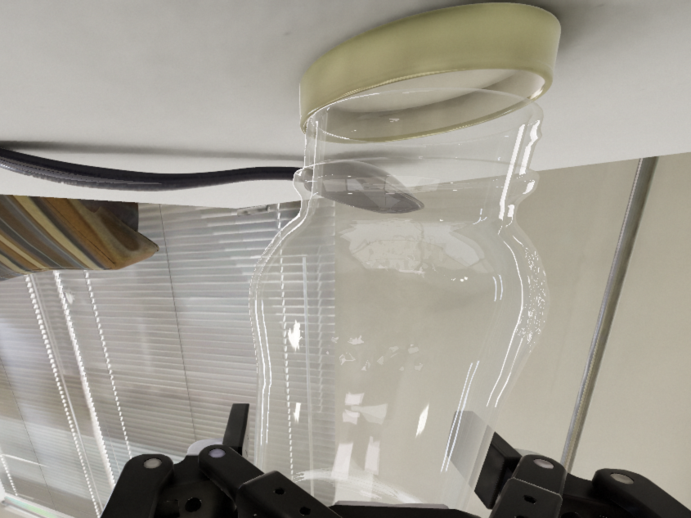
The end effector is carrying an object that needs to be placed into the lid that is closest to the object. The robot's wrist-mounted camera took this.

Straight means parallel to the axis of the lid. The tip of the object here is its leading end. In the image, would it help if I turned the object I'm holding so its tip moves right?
No
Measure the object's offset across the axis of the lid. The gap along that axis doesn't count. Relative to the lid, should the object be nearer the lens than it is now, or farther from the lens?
Farther
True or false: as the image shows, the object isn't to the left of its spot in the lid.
True
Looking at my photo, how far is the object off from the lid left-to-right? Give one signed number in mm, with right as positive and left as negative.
+0.9 mm
